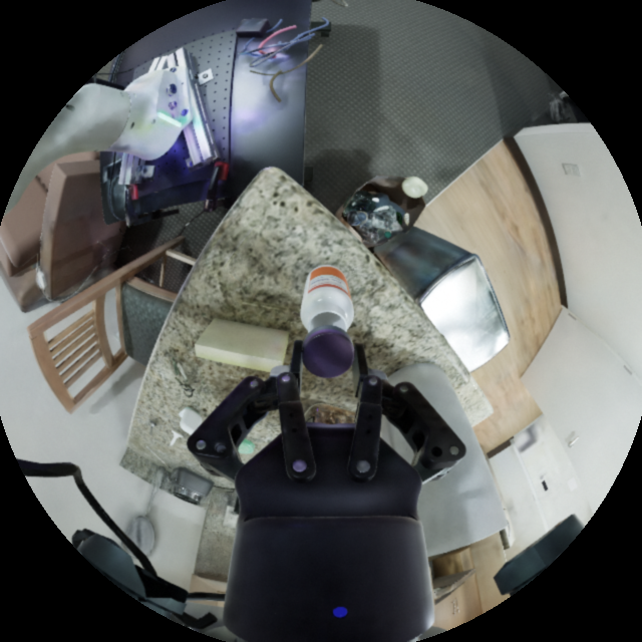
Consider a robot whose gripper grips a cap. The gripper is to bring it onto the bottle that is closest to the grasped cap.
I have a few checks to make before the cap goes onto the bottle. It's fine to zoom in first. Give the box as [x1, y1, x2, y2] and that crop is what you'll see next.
[290, 290, 400, 400]
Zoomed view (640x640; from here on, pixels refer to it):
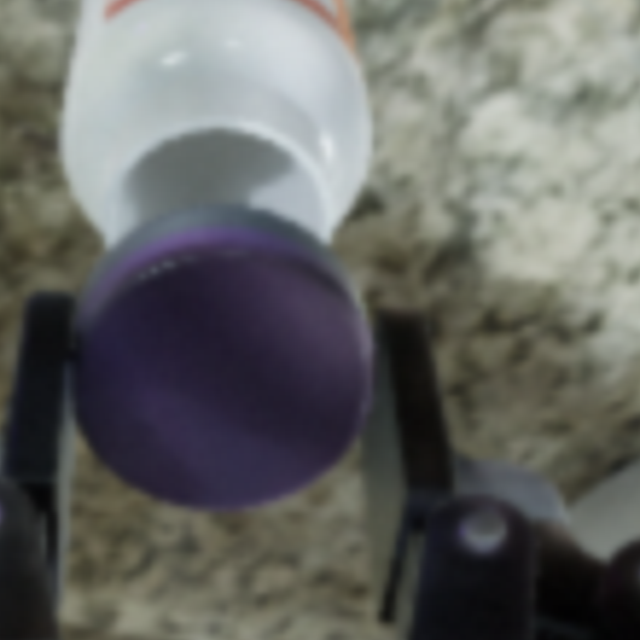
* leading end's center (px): (218, 338)
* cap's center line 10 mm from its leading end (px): (221, 375)
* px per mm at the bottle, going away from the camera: 5.8
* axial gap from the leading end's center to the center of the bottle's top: 22.0 mm
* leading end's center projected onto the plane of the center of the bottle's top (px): (216, 246)
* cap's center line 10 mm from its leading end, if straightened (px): (219, 385)
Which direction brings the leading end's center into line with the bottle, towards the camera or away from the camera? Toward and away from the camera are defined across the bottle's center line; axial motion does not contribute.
towards
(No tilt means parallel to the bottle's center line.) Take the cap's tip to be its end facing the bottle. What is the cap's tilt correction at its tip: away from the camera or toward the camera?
The tip needs 9° toward the camera.
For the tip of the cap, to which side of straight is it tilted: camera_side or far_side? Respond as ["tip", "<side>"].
["tip", "far_side"]
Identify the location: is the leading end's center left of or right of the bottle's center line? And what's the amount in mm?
left, 0.3 mm
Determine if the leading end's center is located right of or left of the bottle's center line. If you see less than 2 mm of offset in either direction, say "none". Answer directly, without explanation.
none
